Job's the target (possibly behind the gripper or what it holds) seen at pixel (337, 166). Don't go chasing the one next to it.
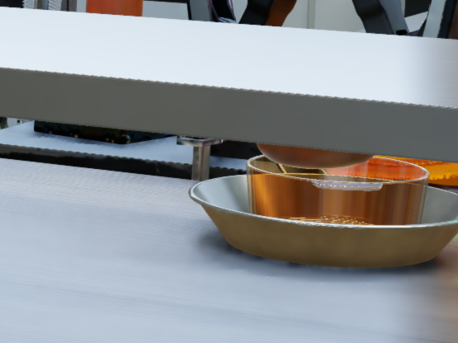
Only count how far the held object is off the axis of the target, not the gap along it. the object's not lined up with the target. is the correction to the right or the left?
to the right
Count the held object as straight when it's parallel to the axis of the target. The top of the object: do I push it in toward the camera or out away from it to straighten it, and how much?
Out away from the camera, 7 degrees
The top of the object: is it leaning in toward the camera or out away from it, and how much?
In toward the camera, 7 degrees
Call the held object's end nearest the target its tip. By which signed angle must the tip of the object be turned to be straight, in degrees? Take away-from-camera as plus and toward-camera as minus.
-7°
